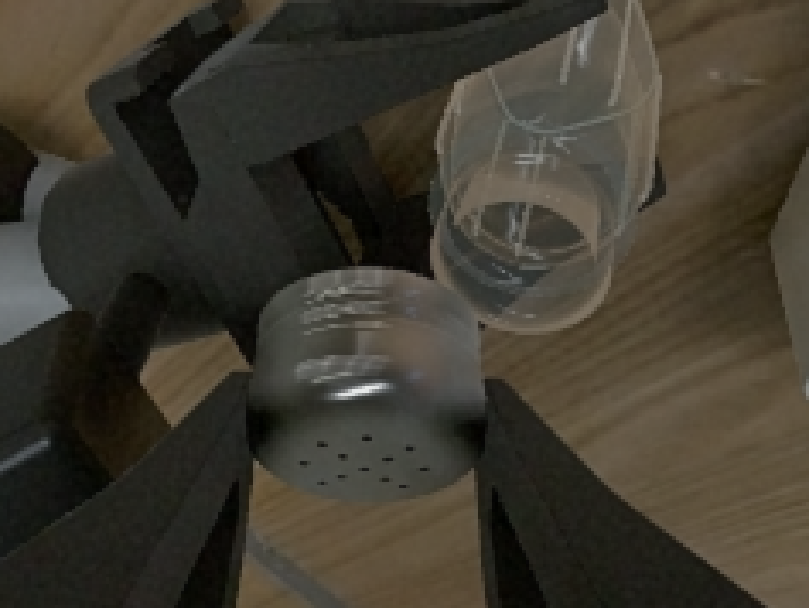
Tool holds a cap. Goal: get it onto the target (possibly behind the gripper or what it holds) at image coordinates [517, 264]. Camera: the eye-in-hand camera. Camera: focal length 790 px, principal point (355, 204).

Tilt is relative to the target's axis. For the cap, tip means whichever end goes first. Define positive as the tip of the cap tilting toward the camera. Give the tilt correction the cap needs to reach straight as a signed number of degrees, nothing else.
-11
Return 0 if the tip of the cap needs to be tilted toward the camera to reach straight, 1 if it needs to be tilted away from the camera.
1
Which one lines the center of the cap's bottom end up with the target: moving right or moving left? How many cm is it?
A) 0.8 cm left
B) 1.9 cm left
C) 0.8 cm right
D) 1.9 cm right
D
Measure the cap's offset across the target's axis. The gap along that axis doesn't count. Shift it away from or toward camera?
Toward
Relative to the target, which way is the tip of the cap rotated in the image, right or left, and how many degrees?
Left, 17 degrees
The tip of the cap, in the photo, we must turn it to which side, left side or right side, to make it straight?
right
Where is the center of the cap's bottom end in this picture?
(368, 335)
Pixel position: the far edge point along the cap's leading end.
(350, 390)
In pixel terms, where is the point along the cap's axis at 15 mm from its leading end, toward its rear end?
(366, 426)
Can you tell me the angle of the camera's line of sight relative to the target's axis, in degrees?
37
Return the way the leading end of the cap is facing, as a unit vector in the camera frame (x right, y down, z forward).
[0.04, -0.73, 0.69]
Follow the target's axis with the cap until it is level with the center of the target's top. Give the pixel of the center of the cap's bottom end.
(404, 252)
